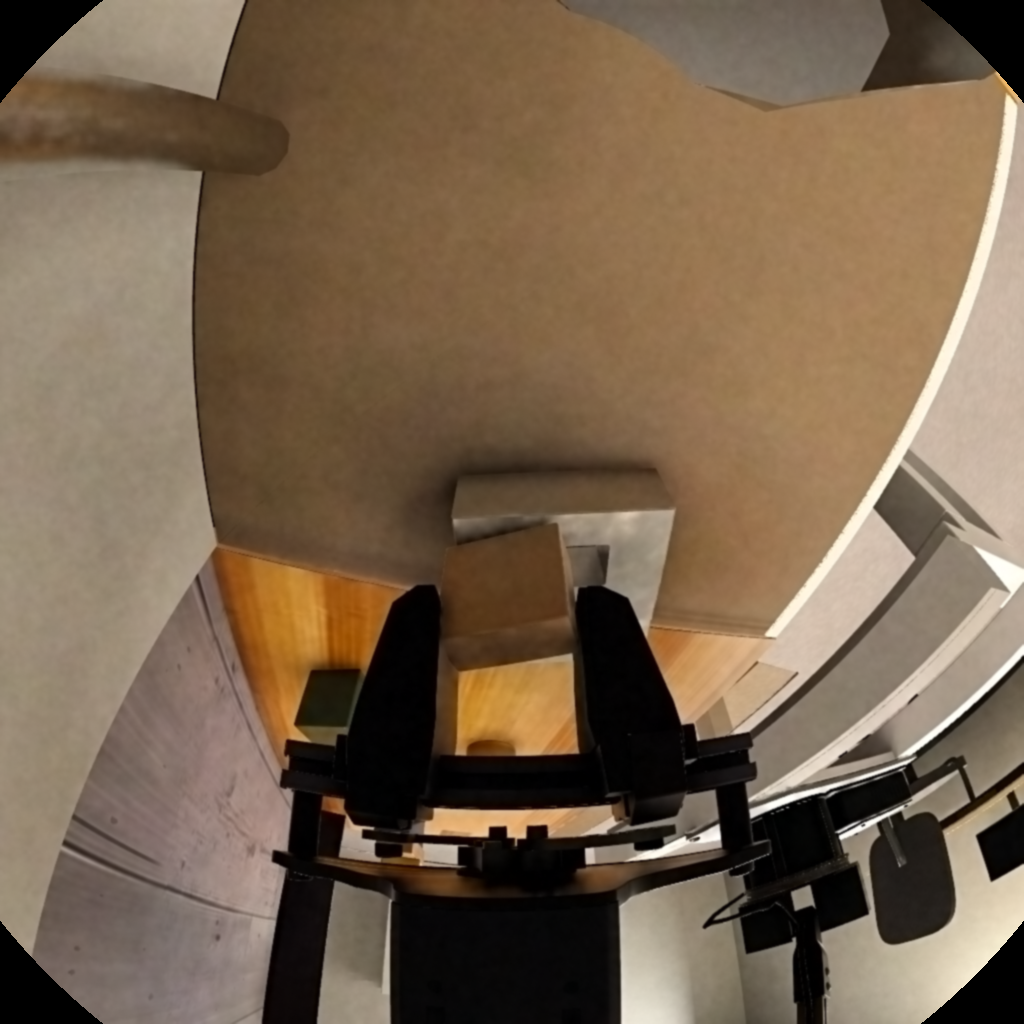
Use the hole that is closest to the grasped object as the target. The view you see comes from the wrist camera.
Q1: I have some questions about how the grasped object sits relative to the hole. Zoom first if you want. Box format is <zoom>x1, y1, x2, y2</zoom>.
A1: <zoom>230, 410, 630, 810</zoom>
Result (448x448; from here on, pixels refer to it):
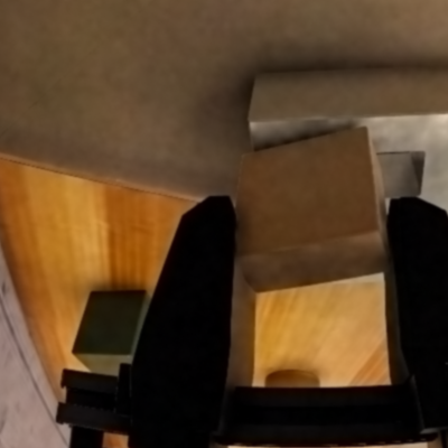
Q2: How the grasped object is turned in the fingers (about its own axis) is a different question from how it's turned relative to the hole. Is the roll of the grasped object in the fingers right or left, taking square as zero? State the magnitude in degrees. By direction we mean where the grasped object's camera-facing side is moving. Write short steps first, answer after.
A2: Across its leading end, its midline runs from (253, 173) to (374, 146)
Square in the fingers, that would run from (248, 162) to (376, 157)
So it's rolled about 15° left
Final answer: Left, 15°
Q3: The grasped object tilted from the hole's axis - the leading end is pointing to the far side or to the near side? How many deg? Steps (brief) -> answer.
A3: If it were straight, the grasped object would be seen about 41° from end-on
It's seen about 45° from end-on
Its tail end leans 45 - 41 = 4° to the far side, so its leading end points to the near side
Final answer: Near side, 4°
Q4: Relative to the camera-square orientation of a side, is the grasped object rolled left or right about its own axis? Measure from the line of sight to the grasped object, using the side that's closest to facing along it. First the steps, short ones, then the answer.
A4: Across its leading end, its midline runs from (253, 173) to (374, 146)
Square to the camera, that would run from (248, 159) to (375, 160)
So it's rolled about 18° left
Final answer: Left
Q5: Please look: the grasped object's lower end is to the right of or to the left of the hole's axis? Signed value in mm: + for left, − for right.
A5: 11.4
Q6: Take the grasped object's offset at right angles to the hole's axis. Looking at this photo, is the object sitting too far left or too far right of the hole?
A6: It's sitting too far left.
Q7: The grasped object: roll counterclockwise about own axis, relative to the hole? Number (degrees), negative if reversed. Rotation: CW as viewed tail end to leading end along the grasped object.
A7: 15
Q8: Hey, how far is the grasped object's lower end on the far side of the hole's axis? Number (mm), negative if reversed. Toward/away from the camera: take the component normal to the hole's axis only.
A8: -7.9
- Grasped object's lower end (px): (312, 160)
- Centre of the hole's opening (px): (361, 177)
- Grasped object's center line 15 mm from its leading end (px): (311, 210)
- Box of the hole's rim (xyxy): [296, 150, 425, 201]
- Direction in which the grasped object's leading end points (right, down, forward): [0.00, -0.64, 0.77]
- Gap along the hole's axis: 1.8 mm
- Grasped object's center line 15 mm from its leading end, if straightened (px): (312, 207)
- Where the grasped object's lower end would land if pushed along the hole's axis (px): (312, 155)
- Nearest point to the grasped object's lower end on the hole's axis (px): (362, 182)
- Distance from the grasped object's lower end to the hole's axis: 13.9 mm
